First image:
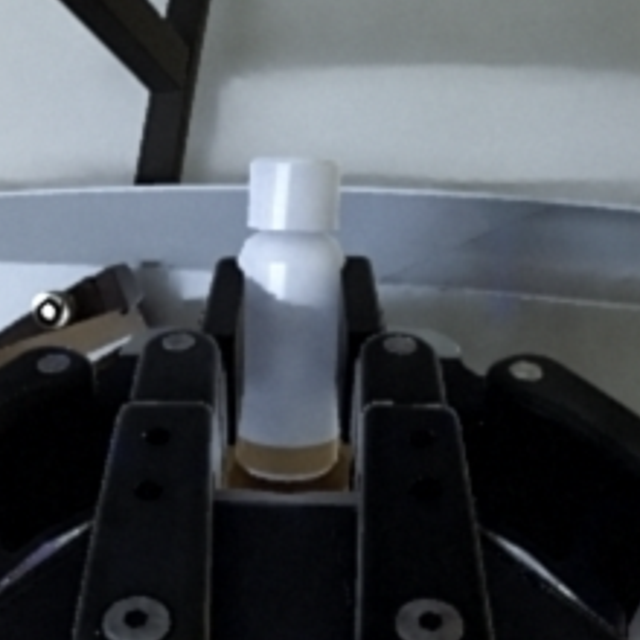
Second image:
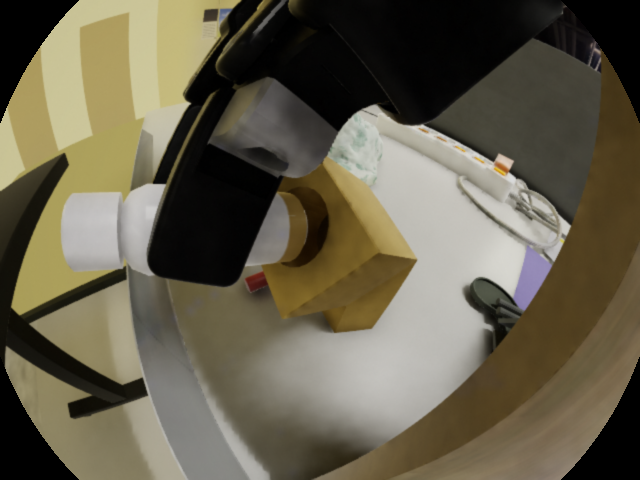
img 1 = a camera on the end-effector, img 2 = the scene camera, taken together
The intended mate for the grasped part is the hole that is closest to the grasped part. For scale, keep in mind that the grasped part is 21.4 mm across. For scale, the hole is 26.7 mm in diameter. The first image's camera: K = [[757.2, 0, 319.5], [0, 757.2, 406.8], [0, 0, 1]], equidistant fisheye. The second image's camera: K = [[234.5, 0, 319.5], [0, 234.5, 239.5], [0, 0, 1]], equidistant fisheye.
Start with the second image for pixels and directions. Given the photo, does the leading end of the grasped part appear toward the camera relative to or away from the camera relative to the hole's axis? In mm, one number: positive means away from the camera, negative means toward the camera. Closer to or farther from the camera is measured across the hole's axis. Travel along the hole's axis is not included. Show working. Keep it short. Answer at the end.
The second image: leading end at [289, 227], hole at [294, 226]
The first image: leading end at [286, 464], hole at [288, 474]
Let g be the gap along the axis, d the offset away from the second image's camera, and s the offset downward in the second image
s ≈ 0.7 mm
In the second image it looks 1.5 mm out along the axis: 0.69 g + 0.73 d = 1.5
In the first image it looks -0.3 mm across the axis (right is positive): 0.99 d - 0.12 s = -0.3
Solving: g = 2.4 mm, d = -0.2 mm
So: -0.2
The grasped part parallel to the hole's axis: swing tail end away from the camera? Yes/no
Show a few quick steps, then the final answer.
If it were straight, the grasped part would be seen about 45° from end-on
It's seen about 54° from end-on
Its tail end leans 54 - 45 = 9° away from the camera, so its leading end points toward the camera
So: No
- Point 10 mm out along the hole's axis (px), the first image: [284, 434]
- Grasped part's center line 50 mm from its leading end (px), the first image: [293, 225]
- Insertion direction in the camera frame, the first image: [0.07, 0.87, 0.48]
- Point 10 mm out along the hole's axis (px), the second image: [271, 220]
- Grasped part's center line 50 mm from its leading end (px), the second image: [118, 230]
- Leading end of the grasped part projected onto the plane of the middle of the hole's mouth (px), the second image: [294, 228]
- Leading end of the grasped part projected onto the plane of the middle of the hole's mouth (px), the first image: [287, 473]
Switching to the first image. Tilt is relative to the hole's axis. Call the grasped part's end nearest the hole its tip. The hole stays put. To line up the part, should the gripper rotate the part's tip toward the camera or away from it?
Rotate the tip 12° away from the camera.
